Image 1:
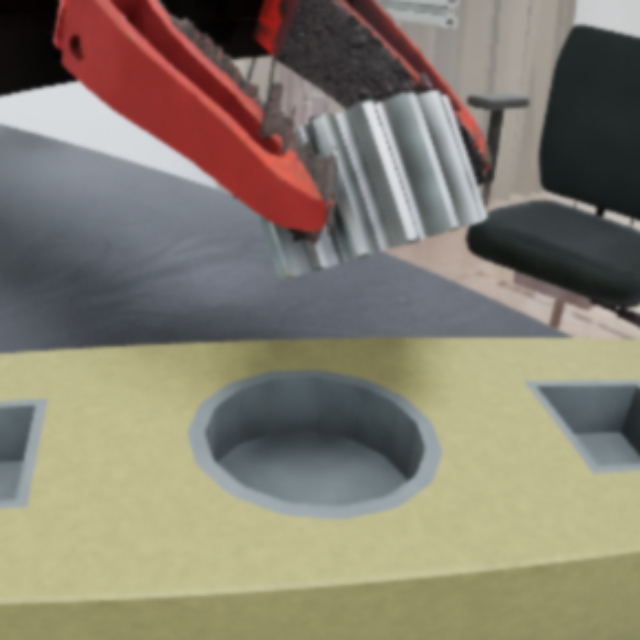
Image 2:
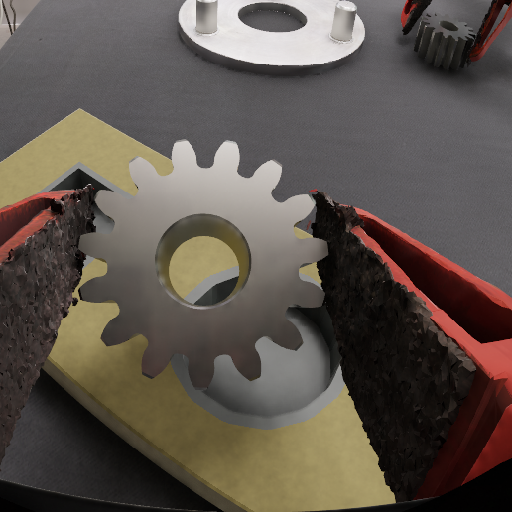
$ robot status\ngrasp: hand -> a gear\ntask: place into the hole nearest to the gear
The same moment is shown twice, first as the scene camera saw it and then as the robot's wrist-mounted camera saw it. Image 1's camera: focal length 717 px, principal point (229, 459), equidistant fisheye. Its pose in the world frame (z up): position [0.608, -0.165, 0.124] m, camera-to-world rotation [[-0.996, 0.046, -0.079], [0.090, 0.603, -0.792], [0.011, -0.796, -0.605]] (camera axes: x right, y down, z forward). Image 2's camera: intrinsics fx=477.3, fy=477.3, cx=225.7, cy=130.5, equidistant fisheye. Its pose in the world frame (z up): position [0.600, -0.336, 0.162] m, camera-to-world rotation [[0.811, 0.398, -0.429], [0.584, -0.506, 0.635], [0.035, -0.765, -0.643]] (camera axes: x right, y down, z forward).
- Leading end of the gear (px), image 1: (383, 248)
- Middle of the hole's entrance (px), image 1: (316, 433)
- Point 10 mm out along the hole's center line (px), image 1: (320, 392)
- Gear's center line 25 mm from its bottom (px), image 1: (343, 127)
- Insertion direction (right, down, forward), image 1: [-0.01, 0.80, 0.61]
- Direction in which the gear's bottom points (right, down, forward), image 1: [0.32, 0.92, 0.24]
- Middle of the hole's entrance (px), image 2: (263, 339)
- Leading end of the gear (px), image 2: (204, 270)
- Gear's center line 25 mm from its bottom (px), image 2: (203, 261)
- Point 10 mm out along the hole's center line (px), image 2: (266, 324)
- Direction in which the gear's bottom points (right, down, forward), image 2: [-0.04, 0.35, 0.94]
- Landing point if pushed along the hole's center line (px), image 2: (204, 341)
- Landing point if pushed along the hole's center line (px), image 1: (364, 405)

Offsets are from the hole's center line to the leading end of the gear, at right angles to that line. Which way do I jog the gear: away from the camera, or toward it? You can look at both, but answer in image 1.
toward

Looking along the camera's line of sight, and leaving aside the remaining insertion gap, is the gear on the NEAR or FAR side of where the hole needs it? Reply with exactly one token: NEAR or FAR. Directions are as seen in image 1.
FAR

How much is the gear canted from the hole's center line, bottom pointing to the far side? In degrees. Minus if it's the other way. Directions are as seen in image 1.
-19

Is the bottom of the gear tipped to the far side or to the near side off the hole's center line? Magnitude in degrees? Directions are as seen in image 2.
Far side, 29°

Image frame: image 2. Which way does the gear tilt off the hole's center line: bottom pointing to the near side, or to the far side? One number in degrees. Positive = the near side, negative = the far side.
-29
